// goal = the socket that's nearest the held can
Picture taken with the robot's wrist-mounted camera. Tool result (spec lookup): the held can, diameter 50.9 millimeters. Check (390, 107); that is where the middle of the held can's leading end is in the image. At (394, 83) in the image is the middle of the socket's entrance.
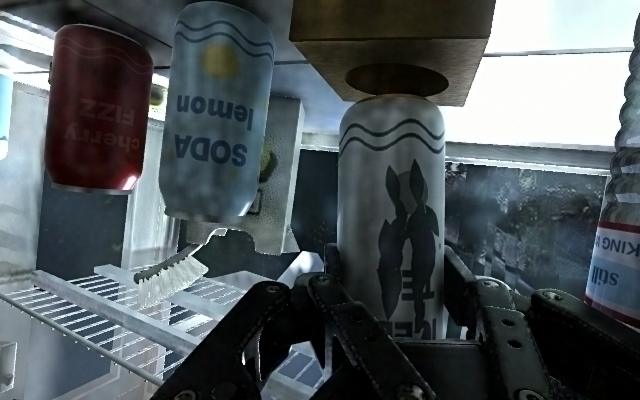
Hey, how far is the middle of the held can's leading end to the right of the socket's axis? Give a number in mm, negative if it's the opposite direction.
-0.3

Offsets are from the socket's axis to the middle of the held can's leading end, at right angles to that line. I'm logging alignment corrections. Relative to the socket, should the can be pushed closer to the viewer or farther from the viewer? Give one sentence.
It should be pushed farther from the viewer.

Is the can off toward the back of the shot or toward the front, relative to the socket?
Toward the front

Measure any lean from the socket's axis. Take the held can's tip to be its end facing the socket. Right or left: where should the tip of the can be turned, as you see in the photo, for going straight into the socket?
right

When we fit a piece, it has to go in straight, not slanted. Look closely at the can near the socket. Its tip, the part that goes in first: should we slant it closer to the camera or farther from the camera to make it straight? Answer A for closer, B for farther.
A

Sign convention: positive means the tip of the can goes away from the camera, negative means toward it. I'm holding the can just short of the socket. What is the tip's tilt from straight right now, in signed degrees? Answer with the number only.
3
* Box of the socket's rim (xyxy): [344, 63, 448, 98]
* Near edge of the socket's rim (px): (397, 63)
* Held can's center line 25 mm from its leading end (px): (389, 157)
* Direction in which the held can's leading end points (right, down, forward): [0.02, -1.00, 0.03]
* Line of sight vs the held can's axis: 72°
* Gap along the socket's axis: 13.2 mm
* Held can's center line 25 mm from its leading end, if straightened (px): (383, 157)
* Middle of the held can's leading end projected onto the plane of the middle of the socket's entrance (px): (394, 80)
